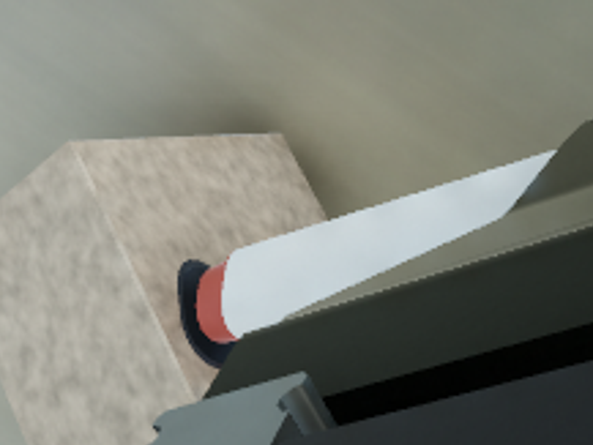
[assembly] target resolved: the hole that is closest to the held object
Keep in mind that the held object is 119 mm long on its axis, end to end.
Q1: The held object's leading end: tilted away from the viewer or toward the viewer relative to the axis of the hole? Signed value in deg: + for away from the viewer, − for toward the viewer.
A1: 9

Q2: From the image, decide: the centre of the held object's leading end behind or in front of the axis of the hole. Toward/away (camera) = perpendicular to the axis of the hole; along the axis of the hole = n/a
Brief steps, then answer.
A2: Leading end at x=217, y=307, hole at x=218, y=317
Gap along the axis ≈ 5.1 mm
Pushed straight in, it lands at x=192, y=326
Its miss has a component of 26.7 px toward the viewer
Scale that way ≈ 4.28 px/mm
Offset = 26.7 / 4.28 = 6.2 mm
=> In front

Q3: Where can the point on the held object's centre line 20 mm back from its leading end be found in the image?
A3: x=333, y=275

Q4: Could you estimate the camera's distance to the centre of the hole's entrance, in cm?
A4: 20.0 cm

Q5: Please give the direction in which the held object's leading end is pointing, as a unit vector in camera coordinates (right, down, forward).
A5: [-0.76, 0.34, 0.55]

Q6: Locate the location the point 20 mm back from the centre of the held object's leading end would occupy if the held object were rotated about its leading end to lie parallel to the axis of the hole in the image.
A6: x=323, y=230

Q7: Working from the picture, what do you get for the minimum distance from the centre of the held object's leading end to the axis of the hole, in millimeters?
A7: 6.3
